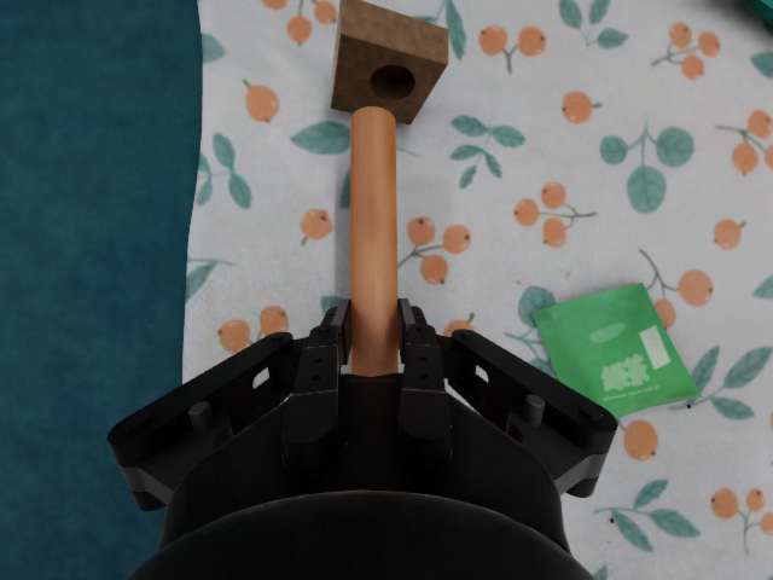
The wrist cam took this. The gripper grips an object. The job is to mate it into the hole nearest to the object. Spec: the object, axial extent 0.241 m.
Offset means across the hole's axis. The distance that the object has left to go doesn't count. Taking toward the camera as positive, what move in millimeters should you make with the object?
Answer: -3 mm

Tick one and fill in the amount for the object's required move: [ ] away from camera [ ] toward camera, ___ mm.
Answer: Away from camera, 3 mm

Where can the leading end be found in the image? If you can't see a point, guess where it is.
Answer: [373, 120]

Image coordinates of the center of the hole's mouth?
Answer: [392, 83]

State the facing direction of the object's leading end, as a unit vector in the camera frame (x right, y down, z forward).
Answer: [-0.01, -1.00, 0.01]

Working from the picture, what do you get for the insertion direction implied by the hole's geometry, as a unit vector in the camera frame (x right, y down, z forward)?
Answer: [0.00, -1.00, 0.02]

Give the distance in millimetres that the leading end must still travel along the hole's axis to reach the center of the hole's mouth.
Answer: 24 mm

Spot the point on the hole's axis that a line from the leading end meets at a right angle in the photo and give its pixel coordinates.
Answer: [392, 123]

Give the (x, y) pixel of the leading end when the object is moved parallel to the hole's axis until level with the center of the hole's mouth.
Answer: [373, 79]
